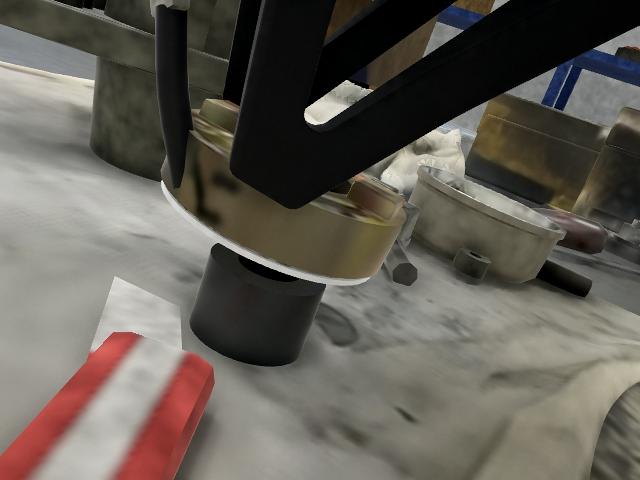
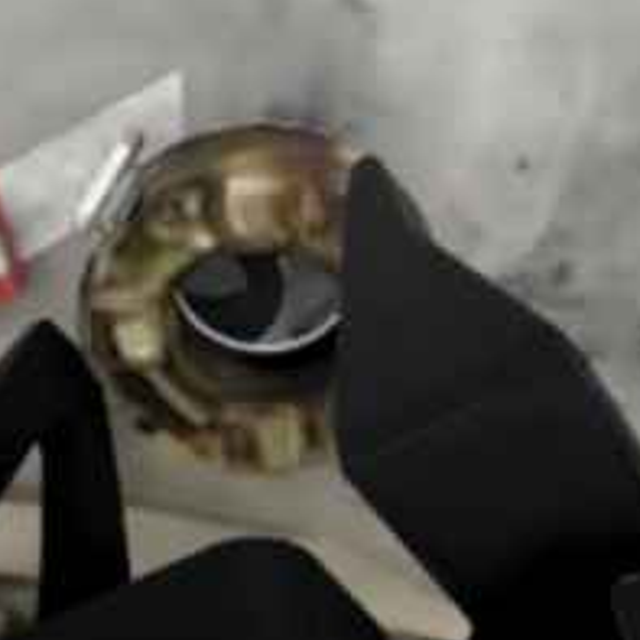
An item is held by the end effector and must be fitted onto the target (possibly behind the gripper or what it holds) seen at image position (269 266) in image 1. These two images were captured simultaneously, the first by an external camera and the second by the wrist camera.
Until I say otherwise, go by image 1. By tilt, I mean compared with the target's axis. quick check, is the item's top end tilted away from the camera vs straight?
no
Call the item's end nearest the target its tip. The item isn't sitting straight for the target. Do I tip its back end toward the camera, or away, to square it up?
Away
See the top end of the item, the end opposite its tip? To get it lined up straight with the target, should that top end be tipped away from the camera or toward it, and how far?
Away from the camera, 2 degrees.
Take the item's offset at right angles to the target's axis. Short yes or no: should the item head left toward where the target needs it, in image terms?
No
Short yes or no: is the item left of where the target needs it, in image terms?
Yes
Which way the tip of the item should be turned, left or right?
It should be turned to the right.
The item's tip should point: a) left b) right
b
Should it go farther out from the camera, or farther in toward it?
Farther in toward the camera, 11 mm.
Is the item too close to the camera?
No.
